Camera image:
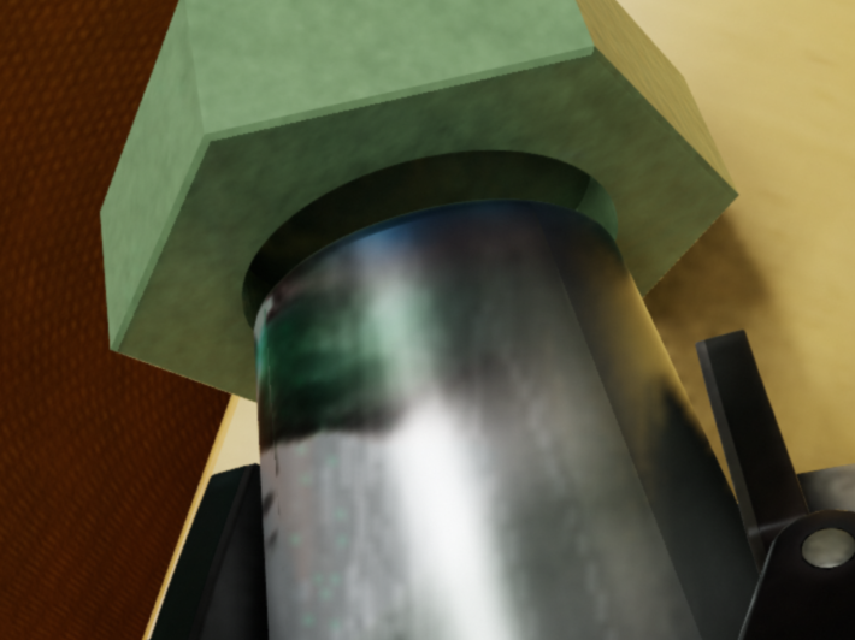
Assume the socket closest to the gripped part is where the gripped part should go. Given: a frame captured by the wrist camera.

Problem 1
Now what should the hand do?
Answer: Tilt the gripped part's tail end 6° toward the camera, pivoting on its leading end. Then push it straight in.
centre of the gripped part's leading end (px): [437, 289]
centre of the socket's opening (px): [435, 273]
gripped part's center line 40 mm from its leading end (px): [505, 562]
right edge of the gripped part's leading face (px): [611, 244]
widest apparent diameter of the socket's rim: 386 px
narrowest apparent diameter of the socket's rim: 203 px
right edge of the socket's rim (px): [617, 223]
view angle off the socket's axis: 58°
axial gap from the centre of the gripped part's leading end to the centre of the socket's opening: 2.9 mm
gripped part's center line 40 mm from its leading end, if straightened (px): [507, 552]
